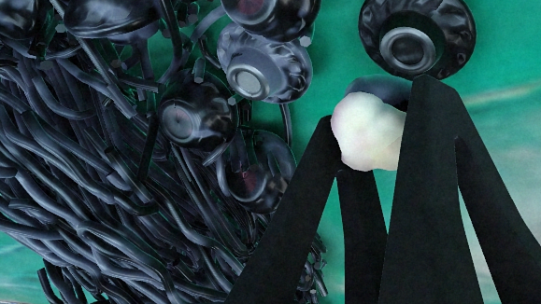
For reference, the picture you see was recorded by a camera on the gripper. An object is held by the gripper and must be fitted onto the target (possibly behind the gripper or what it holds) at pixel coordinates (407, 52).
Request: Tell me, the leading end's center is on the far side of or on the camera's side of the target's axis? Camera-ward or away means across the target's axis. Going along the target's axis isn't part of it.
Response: Far side
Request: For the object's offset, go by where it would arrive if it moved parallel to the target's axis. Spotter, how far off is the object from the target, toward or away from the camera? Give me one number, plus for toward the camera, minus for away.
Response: -2.1 mm
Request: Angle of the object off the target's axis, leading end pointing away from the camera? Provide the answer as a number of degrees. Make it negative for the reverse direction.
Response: -12
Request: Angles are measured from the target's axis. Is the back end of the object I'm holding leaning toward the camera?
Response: No.
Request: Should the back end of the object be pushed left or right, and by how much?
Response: Left, 7°
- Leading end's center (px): (388, 103)
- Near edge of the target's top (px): (416, 29)
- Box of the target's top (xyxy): [379, 27, 436, 76]
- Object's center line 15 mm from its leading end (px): (377, 152)
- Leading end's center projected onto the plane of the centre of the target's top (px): (406, 57)
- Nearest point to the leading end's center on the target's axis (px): (389, 97)
